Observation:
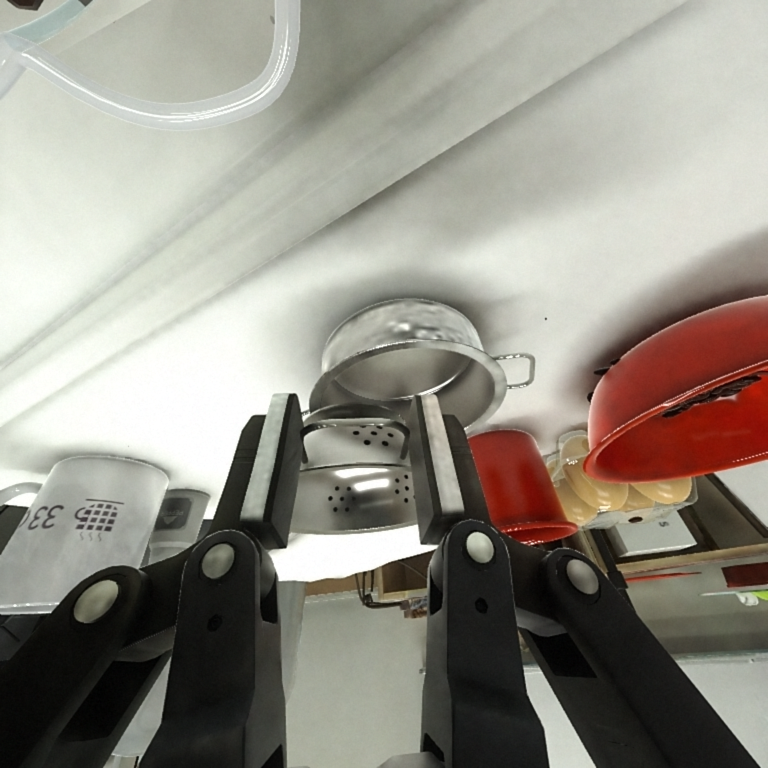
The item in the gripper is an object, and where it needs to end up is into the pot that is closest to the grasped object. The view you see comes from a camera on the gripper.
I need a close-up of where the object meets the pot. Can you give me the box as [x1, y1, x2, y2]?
[200, 180, 670, 650]
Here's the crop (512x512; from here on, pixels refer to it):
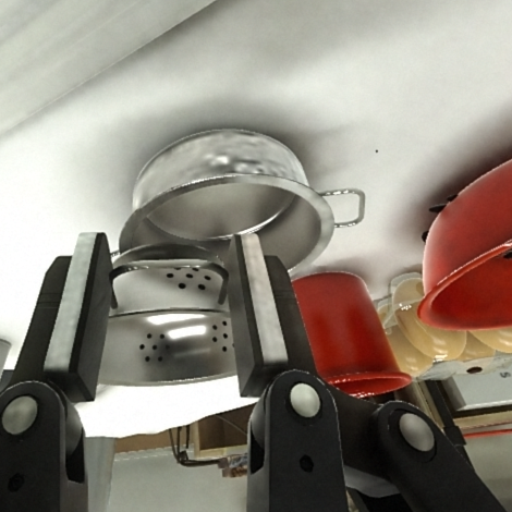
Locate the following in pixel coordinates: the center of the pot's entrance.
(226, 250)
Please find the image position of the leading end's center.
(167, 274)
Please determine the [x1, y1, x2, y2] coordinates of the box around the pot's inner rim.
[129, 184, 323, 291]
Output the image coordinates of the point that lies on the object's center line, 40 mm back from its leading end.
(169, 358)
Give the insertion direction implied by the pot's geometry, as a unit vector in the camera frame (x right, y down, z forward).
[-0.08, -0.80, 0.60]
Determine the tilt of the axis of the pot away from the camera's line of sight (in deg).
58°
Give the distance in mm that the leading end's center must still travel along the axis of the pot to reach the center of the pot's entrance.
4.0 mm
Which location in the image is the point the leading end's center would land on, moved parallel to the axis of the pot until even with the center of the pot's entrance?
(167, 267)
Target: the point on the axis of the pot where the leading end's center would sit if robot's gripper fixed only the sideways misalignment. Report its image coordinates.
(227, 257)
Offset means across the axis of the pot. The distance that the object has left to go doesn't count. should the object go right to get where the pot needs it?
yes
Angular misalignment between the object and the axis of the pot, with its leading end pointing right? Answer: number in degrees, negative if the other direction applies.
0
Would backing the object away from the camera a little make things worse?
Yes
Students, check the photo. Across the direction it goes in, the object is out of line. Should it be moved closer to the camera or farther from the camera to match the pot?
Closer
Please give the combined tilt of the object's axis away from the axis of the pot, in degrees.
0°
